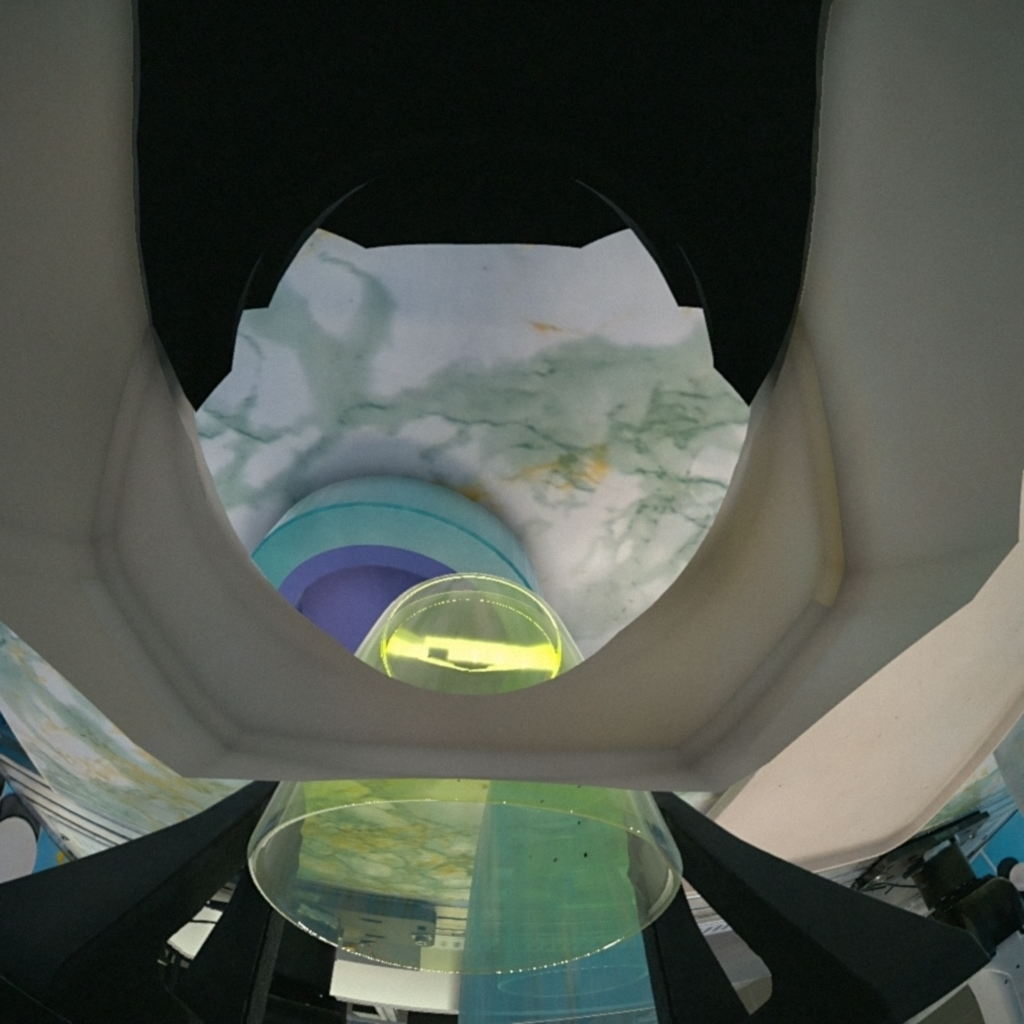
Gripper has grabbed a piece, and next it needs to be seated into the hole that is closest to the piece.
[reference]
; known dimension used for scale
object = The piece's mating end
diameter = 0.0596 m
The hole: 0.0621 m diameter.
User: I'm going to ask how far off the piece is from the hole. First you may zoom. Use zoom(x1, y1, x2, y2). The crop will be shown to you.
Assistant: zoom(190, 424, 790, 1024)
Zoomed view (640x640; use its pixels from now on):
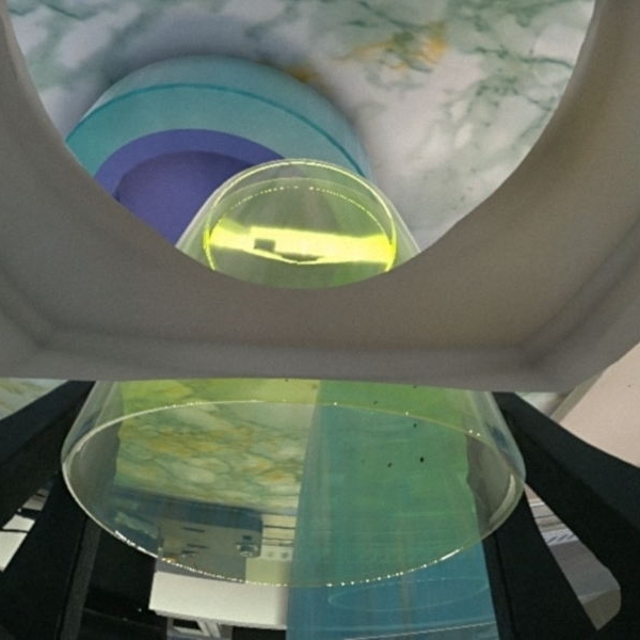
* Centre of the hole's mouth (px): (208, 245)
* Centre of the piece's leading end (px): (300, 246)
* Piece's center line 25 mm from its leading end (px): (297, 309)
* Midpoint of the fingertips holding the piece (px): (295, 407)
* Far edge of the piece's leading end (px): (284, 317)
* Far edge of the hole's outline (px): (201, 315)
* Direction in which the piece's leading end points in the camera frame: [-0.04, -0.34, 0.94]
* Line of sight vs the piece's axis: 36.2°
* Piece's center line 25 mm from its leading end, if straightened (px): (296, 315)
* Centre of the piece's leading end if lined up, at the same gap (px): (205, 255)

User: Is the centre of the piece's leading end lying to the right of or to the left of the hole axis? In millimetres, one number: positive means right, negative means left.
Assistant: 25.0

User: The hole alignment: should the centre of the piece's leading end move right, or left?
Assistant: Left

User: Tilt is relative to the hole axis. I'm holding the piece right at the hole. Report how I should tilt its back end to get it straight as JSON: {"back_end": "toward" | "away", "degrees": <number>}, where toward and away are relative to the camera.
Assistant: {"back_end": "away", "degrees": 4.5}

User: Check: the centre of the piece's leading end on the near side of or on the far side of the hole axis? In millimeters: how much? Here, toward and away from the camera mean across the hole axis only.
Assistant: 9.3 mm to the near side

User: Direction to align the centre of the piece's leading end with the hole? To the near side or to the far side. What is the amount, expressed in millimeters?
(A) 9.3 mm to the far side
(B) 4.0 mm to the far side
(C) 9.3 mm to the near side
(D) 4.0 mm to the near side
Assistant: A
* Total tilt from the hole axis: 4.5°
